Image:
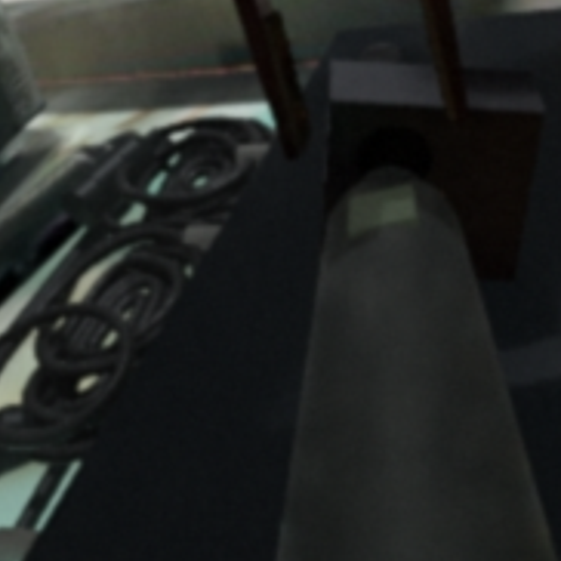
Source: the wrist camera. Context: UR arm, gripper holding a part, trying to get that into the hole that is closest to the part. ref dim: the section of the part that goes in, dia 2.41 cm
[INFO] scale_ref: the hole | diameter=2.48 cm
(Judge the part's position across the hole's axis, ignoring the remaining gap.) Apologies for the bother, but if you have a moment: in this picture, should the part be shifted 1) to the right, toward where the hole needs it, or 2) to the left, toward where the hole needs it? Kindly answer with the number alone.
1
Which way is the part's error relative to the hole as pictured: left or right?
Left
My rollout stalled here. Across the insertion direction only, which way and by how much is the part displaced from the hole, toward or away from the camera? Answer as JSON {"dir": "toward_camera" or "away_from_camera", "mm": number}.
{"dir": "away_from_camera", "mm": 2.3}
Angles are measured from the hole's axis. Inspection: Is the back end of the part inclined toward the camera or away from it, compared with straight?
The back end is inclined 16° toward the camera.
